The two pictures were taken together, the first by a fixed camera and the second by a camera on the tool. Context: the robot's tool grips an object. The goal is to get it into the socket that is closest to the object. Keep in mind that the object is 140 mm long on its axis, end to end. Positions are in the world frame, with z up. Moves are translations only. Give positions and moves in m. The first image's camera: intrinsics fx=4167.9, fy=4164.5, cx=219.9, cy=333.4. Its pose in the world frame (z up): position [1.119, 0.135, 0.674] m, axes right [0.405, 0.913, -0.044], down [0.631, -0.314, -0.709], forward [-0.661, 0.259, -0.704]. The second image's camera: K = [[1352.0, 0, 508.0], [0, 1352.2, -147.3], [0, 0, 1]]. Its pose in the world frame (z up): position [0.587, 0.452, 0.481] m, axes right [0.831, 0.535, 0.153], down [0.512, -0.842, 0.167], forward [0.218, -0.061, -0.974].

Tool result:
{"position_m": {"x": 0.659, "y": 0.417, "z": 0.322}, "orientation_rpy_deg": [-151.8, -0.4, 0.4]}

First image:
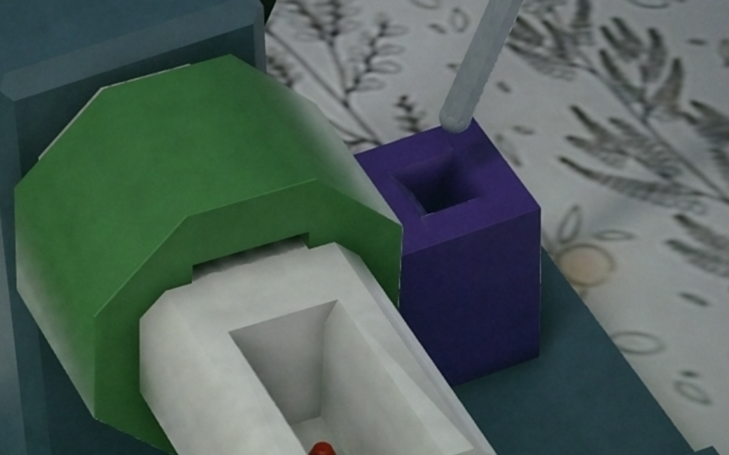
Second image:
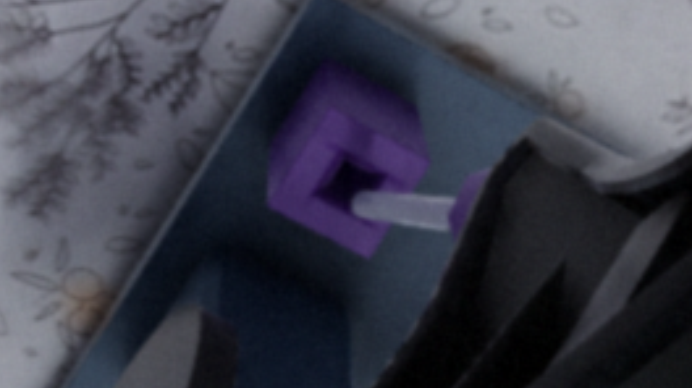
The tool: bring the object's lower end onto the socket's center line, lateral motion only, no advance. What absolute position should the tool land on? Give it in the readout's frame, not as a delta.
{"x": 0.658, "y": 0.415, "z": 0.322}
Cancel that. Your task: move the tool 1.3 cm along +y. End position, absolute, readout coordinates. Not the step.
{"x": 0.659, "y": 0.430, "z": 0.322}
